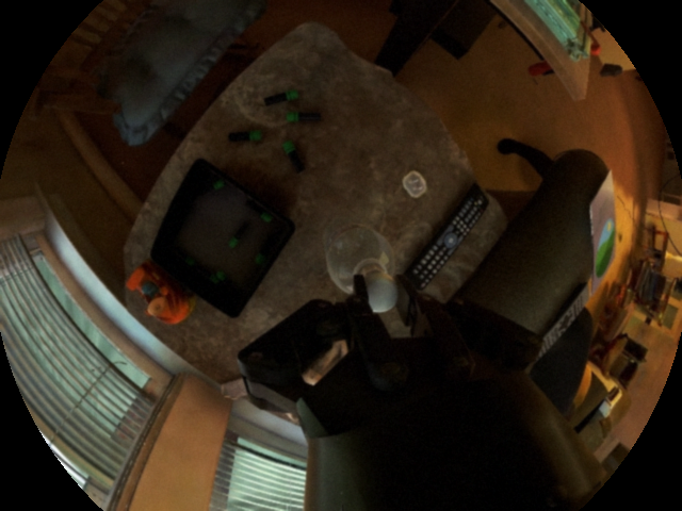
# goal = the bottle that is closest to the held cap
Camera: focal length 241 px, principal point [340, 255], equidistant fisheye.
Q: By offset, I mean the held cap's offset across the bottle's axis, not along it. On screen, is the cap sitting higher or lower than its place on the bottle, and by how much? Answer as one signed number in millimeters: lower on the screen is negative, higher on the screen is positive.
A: -3.5 mm
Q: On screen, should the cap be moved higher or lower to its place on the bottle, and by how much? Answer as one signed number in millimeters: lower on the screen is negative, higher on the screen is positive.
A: +3.5 mm
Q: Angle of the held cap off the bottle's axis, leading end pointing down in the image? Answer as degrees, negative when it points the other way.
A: 2
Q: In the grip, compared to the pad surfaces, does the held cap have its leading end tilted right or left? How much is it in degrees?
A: 0°
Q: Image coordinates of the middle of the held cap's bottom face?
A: [378, 290]
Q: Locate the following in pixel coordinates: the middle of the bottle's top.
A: [374, 281]
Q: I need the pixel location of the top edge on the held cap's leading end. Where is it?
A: [379, 272]
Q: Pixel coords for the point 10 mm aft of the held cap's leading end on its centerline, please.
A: [380, 295]
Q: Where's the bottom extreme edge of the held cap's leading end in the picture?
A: [377, 307]
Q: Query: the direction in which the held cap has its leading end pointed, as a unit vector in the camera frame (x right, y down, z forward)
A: [-0.01, -0.22, 0.98]
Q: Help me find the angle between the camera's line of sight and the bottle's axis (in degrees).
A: 25
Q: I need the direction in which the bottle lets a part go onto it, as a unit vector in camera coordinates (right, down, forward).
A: [-0.11, -0.25, 0.96]
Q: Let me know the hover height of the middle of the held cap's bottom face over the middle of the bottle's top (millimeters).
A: 9.4
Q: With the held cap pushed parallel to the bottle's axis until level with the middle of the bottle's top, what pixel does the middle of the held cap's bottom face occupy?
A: [375, 285]
